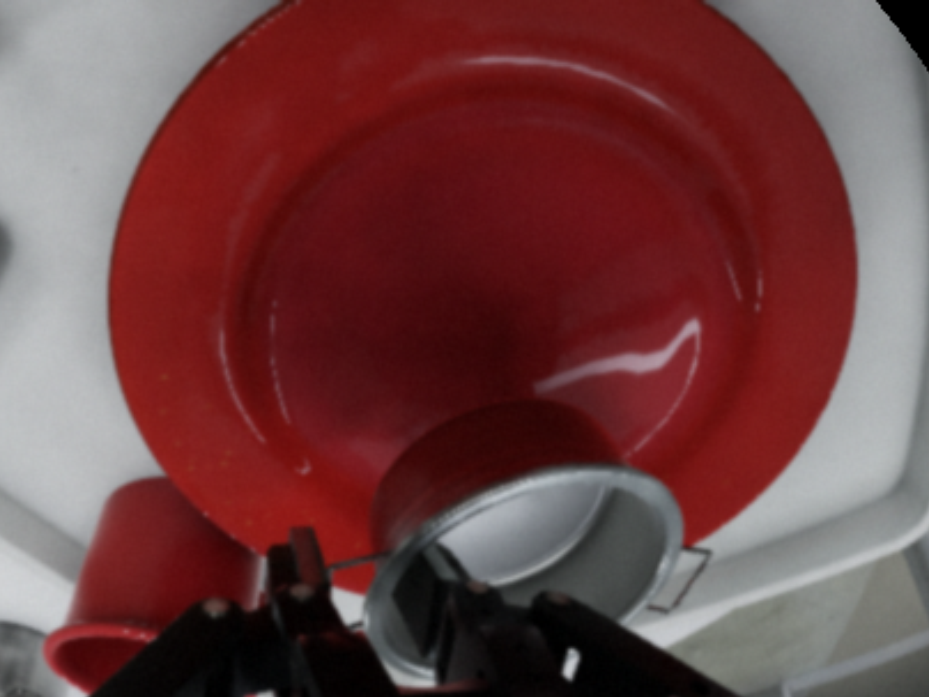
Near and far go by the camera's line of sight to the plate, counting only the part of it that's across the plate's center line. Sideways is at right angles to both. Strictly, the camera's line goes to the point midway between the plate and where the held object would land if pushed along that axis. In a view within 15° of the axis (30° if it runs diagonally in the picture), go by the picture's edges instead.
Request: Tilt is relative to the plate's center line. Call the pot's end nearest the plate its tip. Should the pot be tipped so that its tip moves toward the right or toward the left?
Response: Its tip should move toward the right.

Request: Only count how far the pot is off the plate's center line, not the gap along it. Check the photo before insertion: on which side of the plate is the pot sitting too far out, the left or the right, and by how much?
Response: The left, 23 mm

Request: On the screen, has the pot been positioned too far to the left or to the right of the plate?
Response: It has been positioned too far to the left.

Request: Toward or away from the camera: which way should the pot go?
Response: Toward the camera

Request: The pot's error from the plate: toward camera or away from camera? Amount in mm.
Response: Away from camera, 28 mm.

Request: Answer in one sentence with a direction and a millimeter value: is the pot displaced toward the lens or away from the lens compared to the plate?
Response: It is displaced 28 mm away from the lens.
